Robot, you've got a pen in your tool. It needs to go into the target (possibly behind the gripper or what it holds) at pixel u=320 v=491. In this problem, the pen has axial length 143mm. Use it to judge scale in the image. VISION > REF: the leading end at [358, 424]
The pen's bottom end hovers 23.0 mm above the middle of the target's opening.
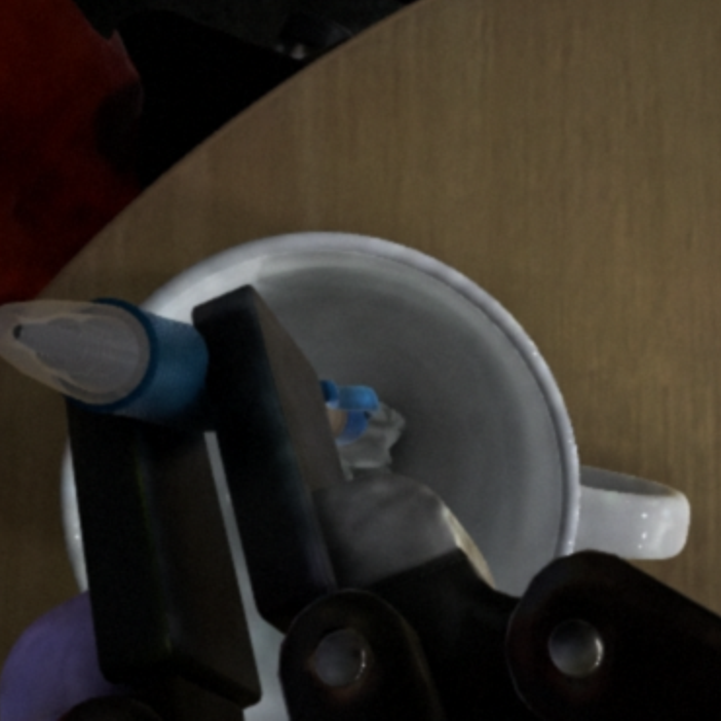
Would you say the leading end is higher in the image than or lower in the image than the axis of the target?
higher

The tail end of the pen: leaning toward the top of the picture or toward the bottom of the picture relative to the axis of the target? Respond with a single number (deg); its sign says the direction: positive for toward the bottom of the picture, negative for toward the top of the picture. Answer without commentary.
-7

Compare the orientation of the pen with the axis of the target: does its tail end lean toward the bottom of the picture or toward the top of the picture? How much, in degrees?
up, 7 deg

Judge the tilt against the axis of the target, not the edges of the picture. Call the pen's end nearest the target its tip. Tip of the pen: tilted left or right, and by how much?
Right by 8°

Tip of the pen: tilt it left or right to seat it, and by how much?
Left by 8°

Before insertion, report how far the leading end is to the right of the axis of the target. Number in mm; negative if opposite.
+9.7

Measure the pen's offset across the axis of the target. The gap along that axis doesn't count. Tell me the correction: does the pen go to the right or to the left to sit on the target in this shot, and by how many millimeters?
To the left, 9.7 millimeters

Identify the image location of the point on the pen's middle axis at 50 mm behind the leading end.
[301, 410]

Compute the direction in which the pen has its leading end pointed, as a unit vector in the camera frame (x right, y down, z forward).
[0.13, 0.12, 0.98]

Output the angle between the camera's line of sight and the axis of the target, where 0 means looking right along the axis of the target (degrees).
9 deg

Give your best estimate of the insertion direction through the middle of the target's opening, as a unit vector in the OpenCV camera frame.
[-0.01, 0.01, 1.00]

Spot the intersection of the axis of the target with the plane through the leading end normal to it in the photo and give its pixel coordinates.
[311, 506]

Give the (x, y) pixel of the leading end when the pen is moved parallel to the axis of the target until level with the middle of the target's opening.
[362, 417]
